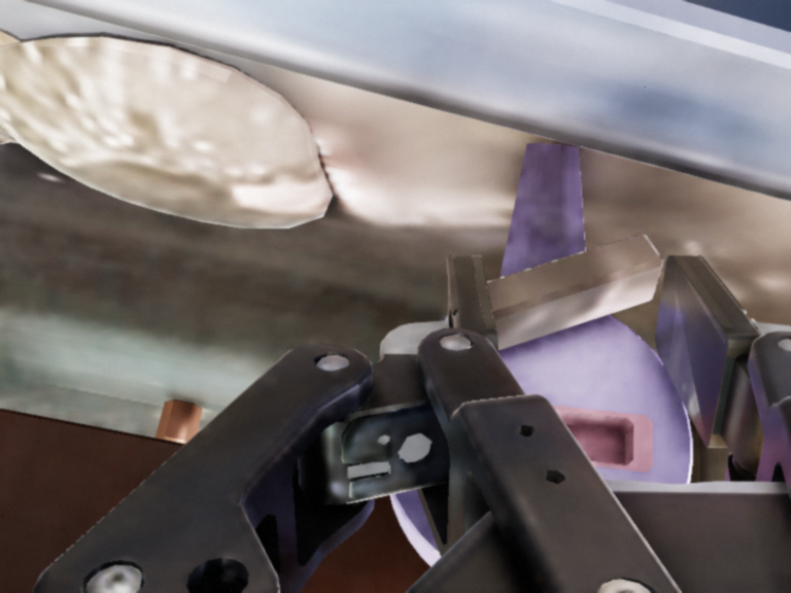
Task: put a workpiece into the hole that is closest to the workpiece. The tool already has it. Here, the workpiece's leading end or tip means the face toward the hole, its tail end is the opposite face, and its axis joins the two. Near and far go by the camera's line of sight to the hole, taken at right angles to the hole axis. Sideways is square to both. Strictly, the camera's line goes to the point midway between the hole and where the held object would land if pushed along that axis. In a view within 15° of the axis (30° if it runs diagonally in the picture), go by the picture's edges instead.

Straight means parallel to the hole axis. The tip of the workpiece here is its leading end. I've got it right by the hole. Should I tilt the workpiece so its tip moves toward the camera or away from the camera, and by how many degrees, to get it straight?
Tip away from the camera, 9°

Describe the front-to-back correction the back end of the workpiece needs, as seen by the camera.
Leaning toward the camera

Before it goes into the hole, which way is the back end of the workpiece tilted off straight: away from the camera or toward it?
The back end is tilted 9° away from the camera.

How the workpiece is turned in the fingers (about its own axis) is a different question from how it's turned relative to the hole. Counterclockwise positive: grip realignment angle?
-21°

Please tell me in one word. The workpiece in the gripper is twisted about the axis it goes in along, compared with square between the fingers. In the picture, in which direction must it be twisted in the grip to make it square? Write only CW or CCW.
CW

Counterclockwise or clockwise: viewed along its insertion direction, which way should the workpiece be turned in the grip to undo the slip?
It should be turned clockwise in the grip.

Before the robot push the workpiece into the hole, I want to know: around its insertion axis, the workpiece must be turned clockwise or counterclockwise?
Clockwise

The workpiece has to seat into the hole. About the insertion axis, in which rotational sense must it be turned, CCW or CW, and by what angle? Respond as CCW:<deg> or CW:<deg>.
CW:28

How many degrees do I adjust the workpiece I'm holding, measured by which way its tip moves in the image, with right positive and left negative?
-3°

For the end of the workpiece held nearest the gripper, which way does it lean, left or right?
left

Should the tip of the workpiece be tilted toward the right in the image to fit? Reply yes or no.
no

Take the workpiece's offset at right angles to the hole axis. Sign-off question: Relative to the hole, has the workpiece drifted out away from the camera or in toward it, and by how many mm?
Out away from the camera, 25.5 mm

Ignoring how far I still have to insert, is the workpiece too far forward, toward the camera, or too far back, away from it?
It's too far back.
